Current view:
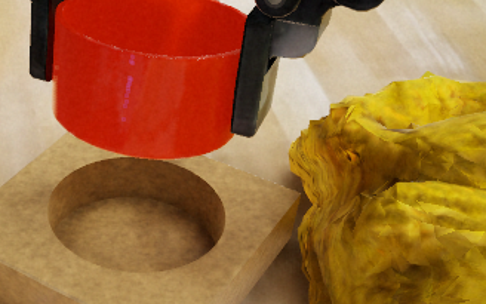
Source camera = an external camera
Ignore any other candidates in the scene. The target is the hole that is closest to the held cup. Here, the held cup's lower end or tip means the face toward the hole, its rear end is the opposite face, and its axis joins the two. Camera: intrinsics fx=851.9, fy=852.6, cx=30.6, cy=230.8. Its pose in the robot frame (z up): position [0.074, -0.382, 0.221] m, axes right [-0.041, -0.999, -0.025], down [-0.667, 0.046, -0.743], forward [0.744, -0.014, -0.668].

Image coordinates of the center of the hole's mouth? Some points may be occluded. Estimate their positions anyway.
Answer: (135, 210)

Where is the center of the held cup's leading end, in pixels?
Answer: (142, 117)

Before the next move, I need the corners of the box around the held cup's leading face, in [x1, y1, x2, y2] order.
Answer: [51, 79, 234, 162]

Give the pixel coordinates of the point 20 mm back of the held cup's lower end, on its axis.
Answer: (151, 59)

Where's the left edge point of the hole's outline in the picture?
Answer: (47, 204)

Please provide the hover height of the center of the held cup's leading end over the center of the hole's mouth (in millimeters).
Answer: 37

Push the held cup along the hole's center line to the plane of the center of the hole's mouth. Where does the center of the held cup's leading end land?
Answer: (136, 203)

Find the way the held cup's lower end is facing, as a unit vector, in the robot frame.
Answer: [-0.14, 0.10, -0.99]

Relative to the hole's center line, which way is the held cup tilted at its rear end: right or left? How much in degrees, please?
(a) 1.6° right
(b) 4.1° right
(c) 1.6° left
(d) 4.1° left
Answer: b

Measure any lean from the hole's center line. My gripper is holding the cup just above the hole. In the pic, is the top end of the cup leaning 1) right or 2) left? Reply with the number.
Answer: 1

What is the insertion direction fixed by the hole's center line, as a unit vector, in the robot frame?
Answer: [0.00, 0.00, -1.00]

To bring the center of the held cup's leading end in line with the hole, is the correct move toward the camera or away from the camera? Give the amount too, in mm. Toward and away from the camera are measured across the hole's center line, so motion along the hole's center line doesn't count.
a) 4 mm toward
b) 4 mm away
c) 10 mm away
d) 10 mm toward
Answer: a

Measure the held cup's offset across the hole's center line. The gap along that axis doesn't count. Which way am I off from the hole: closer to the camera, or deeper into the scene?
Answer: Deeper into the scene.

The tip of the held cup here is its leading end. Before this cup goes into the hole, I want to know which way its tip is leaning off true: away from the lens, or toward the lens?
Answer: Toward the lens

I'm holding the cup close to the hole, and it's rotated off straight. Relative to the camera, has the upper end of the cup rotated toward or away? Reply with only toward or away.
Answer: away

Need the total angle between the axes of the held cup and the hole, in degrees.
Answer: 9.8
